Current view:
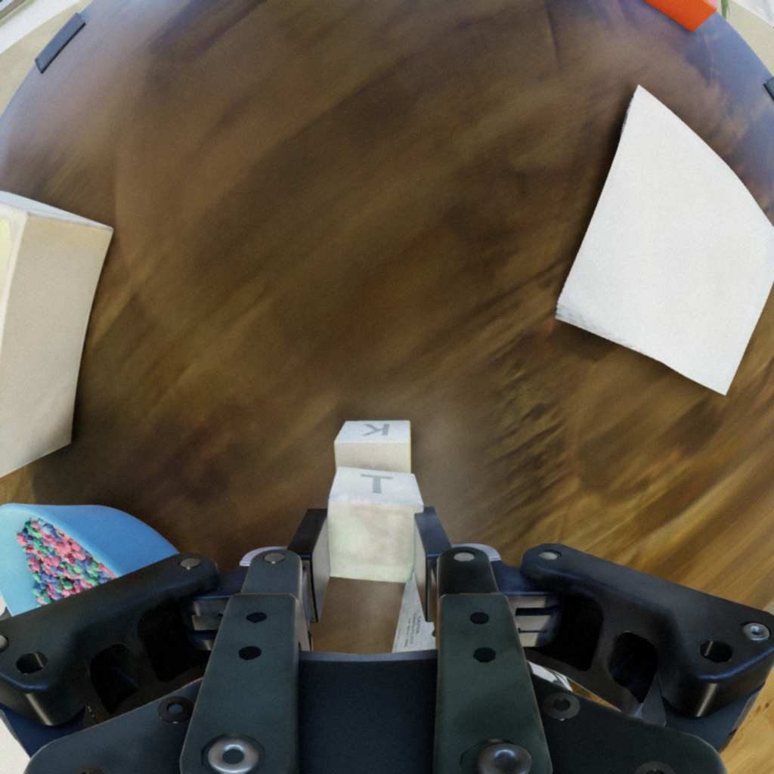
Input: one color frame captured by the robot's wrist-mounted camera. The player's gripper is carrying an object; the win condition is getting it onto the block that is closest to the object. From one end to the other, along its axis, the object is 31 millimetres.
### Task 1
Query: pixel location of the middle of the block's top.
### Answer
[372, 476]
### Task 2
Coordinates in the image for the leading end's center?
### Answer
[372, 505]
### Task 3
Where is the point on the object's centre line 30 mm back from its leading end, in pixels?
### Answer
[372, 541]
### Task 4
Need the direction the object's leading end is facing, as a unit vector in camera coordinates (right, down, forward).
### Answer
[-0.04, -0.10, 0.99]
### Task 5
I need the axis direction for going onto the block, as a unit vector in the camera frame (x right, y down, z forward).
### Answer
[0.05, -0.19, 0.98]
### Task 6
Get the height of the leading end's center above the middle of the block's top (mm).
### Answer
3.8 mm
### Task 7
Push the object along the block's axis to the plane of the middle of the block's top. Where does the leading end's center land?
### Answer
[373, 500]
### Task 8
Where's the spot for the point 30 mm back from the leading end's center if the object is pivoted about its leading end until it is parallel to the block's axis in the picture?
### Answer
[364, 547]
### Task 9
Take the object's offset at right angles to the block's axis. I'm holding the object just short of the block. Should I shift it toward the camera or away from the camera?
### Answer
I should shift it toward the camera.
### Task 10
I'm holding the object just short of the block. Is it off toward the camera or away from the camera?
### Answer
It's off away from the camera.
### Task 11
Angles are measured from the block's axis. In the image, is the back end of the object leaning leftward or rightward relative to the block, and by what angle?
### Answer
Rightward, 4°
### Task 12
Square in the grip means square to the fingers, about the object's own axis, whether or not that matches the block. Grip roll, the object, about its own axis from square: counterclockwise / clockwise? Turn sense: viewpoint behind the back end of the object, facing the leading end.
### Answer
clockwise
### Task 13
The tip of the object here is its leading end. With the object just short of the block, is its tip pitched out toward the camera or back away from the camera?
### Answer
Back away from the camera
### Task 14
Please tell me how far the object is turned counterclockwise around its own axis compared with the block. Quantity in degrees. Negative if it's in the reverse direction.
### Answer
-8
